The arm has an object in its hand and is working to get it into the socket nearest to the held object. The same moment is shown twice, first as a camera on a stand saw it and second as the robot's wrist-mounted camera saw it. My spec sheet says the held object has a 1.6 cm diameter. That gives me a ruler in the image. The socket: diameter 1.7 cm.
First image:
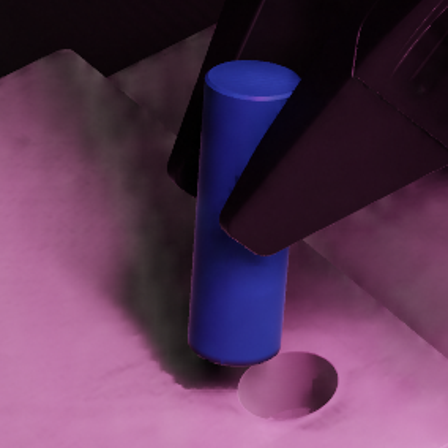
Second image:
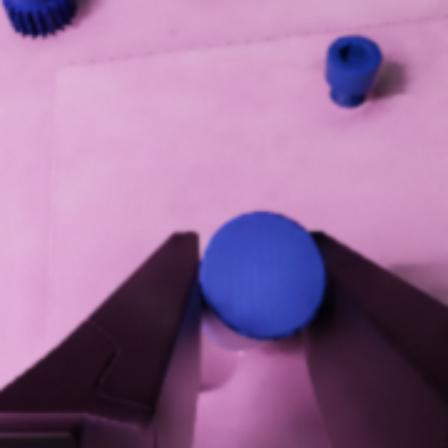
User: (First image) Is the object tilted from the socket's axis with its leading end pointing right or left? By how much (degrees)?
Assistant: 14° left
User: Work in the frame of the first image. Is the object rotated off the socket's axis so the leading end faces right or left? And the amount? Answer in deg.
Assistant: 14° left
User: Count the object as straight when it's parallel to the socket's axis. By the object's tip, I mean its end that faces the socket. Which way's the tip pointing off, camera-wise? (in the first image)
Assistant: Toward the camera.
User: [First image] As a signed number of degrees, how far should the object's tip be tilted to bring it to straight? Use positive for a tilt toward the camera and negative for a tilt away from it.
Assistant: -11°
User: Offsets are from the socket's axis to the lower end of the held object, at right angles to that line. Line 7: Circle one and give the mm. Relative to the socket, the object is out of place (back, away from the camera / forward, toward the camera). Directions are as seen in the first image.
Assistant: Back, away from the camera, 5.4 mm
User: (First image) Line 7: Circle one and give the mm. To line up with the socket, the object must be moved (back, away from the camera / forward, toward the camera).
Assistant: Forward, toward the camera, 5.4 mm
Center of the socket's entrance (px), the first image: (287, 384)
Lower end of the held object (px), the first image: (234, 345)
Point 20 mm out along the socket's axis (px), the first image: (270, 295)
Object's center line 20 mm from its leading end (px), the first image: (241, 240)
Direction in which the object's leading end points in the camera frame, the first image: [-0.08, 0.89, 0.44]
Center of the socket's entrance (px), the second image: (198, 346)
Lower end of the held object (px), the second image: (235, 307)
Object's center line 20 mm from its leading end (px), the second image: (244, 297)
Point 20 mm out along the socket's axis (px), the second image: (190, 308)
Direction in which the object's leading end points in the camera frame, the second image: [0.00, 0.35, 0.94]
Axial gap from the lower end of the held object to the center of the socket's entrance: 6.4 mm
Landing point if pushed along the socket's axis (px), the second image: (236, 319)
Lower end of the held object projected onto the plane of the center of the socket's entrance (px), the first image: (239, 372)
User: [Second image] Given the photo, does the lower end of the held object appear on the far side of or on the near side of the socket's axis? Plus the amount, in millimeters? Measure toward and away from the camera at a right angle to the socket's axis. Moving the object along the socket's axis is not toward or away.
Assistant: 4.4 mm to the far side
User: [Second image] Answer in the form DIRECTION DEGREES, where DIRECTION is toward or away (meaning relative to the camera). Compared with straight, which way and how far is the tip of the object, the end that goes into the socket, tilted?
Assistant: away 17
